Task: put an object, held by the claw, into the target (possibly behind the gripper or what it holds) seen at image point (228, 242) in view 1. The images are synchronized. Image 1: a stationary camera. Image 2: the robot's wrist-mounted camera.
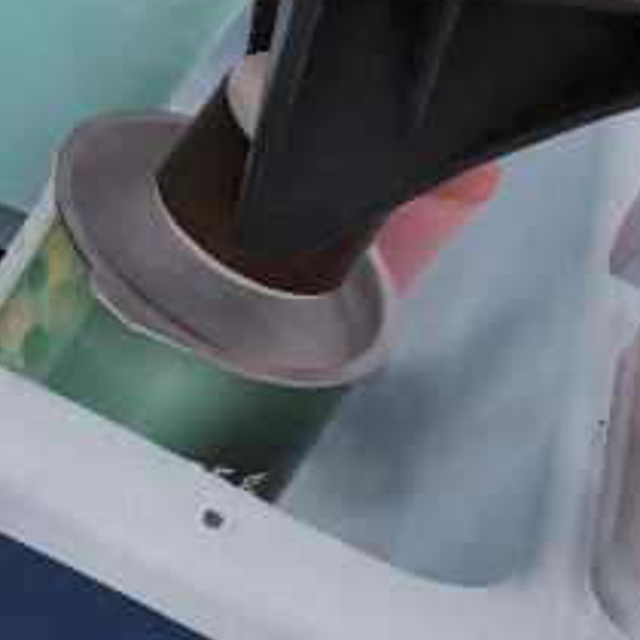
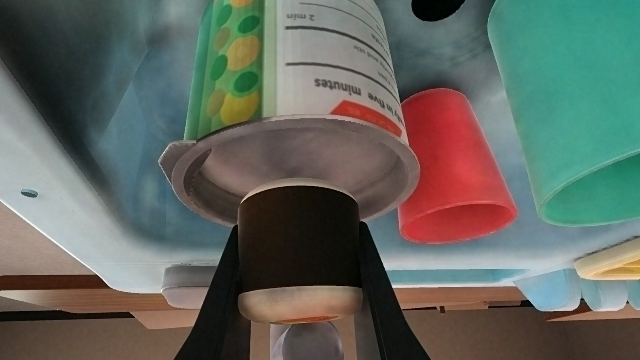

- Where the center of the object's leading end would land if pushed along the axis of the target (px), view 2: (298, 194)
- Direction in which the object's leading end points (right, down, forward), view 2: [-0.06, -0.91, 0.42]
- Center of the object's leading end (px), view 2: (298, 197)
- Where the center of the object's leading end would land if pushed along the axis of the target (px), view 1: (237, 246)
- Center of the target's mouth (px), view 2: (299, 191)
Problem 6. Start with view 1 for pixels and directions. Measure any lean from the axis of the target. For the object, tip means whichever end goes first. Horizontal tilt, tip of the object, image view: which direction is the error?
Left
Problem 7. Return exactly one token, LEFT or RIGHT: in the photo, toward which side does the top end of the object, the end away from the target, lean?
RIGHT
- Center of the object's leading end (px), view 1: (239, 243)
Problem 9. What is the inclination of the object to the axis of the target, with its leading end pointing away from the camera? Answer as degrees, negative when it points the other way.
-1
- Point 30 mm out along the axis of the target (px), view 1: (310, 116)
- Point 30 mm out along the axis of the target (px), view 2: (302, 303)
